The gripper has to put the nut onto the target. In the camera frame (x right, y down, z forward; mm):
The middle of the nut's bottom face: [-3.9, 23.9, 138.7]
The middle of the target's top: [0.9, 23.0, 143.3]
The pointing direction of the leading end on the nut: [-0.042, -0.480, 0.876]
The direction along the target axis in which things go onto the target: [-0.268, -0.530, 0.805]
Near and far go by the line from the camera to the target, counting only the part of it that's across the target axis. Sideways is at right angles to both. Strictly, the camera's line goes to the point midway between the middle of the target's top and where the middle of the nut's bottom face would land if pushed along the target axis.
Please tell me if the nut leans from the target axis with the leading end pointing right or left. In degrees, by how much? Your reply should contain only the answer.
11° right
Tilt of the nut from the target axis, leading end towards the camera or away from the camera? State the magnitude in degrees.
8° away
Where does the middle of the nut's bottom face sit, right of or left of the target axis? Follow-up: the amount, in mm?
5.1 mm left
